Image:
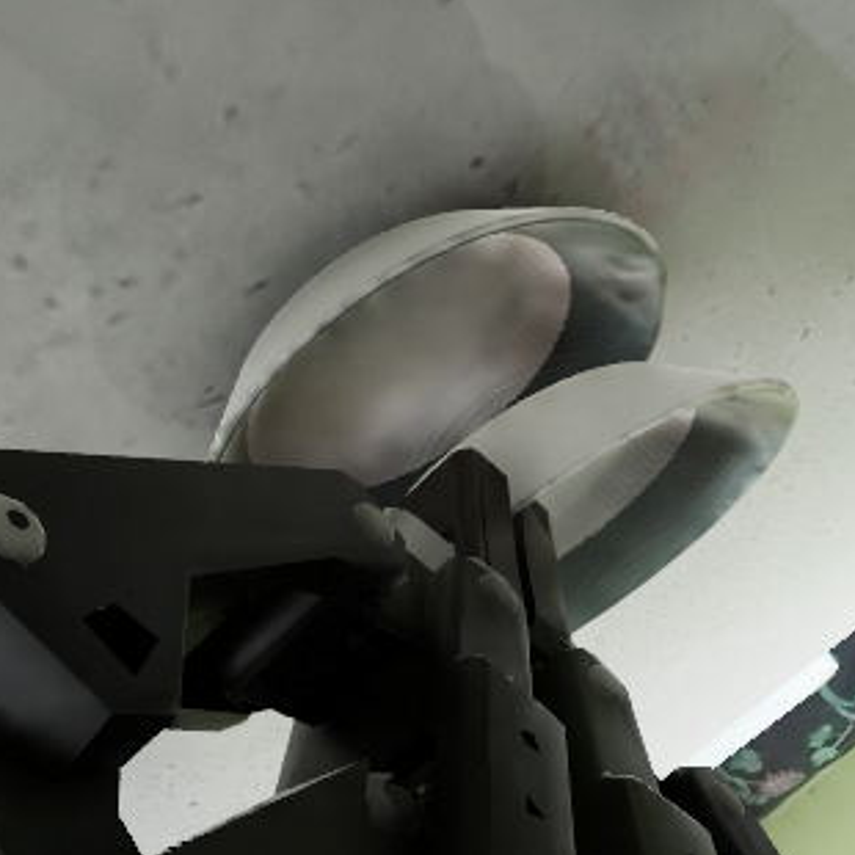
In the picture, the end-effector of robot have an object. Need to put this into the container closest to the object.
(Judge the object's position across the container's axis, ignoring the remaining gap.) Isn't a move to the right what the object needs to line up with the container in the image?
No

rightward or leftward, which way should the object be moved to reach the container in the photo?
leftward

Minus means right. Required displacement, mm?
3.6 mm

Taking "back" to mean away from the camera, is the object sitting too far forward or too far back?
too far back

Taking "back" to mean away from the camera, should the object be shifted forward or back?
forward

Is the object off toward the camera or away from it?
away

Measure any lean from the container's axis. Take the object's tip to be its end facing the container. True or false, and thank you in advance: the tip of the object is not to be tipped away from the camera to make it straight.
False

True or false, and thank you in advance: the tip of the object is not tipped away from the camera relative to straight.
True
